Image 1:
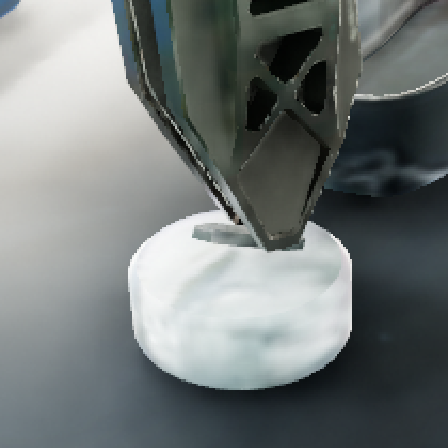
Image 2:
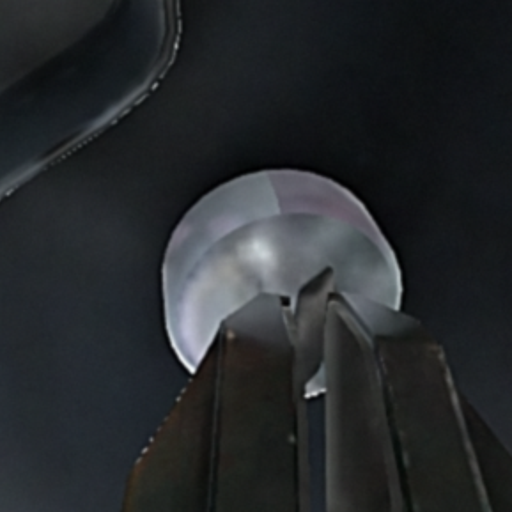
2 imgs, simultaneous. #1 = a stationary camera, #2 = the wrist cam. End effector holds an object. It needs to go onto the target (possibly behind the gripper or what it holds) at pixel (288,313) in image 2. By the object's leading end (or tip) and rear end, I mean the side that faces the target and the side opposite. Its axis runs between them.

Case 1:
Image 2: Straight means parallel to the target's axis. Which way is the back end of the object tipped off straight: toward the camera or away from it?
The back end is tipped toward the camera.

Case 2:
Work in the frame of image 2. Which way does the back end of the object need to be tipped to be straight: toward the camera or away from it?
The back end needs to be tipped away from the camera.

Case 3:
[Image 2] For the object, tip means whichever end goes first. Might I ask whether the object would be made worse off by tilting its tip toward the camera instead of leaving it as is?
No

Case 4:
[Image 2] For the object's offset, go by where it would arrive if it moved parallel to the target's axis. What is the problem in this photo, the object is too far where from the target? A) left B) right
B

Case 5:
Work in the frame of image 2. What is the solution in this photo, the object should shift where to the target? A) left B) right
A

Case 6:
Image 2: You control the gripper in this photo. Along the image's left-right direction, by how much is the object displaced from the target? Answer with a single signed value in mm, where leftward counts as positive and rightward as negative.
-2.6 mm
